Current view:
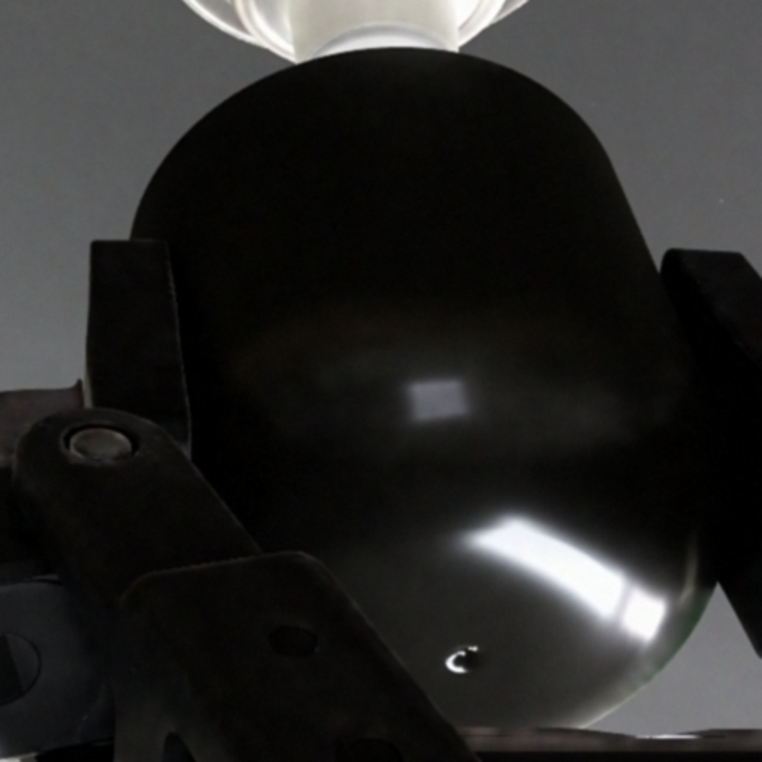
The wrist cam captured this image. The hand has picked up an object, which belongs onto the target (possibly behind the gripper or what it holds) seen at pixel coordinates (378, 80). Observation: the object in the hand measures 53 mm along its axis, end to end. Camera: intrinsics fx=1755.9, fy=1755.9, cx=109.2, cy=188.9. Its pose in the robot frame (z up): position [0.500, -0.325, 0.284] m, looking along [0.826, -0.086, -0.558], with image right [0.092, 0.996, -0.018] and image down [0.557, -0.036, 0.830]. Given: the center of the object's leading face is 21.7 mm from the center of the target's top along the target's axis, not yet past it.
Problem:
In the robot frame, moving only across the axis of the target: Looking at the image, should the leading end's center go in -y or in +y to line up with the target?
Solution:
+y
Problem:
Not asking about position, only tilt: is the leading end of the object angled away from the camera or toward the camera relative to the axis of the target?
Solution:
away
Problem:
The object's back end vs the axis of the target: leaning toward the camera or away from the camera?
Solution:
toward
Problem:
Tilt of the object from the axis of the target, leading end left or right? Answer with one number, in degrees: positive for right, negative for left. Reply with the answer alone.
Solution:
-5
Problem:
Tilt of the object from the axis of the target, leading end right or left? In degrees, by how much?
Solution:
left, 5°
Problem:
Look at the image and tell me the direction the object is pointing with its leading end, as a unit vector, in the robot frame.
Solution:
[0.36, -0.07, -0.93]
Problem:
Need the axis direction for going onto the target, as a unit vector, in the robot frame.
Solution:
[0.00, 0.00, -1.00]
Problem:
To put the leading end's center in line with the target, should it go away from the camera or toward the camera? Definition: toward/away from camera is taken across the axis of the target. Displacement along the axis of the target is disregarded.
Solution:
toward
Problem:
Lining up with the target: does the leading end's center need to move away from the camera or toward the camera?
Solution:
toward
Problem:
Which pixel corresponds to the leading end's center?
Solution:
(374, 260)
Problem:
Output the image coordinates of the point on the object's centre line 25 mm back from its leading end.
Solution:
(411, 421)
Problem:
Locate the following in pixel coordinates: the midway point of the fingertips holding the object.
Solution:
(397, 321)
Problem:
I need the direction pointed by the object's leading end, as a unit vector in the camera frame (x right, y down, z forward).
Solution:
[-0.01, -0.57, 0.82]
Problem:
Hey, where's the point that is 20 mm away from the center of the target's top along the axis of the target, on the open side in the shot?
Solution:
(391, 233)
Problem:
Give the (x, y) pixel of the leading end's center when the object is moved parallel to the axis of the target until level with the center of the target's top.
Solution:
(361, 95)
